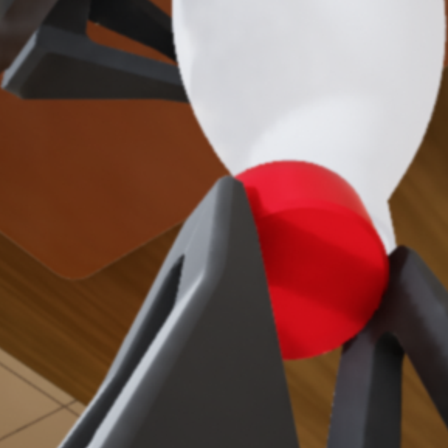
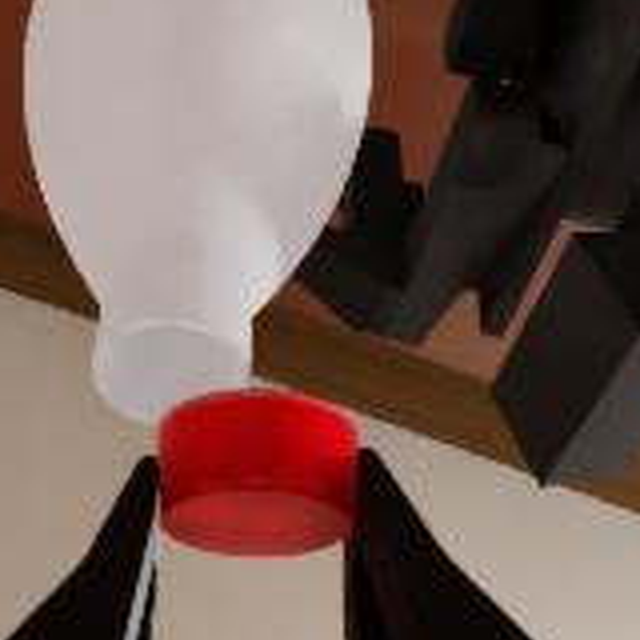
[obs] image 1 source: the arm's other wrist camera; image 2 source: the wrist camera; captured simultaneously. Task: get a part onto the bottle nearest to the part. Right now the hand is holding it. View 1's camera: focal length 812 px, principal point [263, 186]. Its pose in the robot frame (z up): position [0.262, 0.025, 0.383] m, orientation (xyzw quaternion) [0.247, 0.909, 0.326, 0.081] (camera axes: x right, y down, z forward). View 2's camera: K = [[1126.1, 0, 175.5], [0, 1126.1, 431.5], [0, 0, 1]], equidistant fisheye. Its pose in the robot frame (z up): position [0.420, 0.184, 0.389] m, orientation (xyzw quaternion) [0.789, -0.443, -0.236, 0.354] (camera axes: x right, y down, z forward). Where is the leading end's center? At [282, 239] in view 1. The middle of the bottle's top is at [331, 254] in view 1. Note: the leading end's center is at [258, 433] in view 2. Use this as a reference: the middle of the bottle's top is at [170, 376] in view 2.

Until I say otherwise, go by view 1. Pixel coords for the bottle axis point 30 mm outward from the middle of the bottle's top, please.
[346, 383]
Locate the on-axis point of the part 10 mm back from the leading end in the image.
[292, 269]
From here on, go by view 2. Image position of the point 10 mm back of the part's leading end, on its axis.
[256, 493]
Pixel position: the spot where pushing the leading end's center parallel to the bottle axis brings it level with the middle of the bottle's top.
[258, 398]
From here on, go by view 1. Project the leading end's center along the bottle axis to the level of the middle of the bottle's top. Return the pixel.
[281, 213]
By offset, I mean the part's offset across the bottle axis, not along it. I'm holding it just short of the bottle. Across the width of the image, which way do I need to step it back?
To the right.
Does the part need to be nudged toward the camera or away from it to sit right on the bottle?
Away from it
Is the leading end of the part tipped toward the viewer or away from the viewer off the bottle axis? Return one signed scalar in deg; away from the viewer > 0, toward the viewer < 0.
12
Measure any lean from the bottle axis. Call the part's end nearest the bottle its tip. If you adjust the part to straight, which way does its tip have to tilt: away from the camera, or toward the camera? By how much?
Toward the camera, 12 degrees
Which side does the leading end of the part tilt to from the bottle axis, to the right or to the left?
Left
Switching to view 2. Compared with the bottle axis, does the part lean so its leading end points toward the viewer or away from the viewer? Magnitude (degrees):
Toward, 15°
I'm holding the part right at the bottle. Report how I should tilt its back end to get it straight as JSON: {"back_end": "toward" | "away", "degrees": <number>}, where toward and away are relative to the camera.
{"back_end": "toward", "degrees": 15}
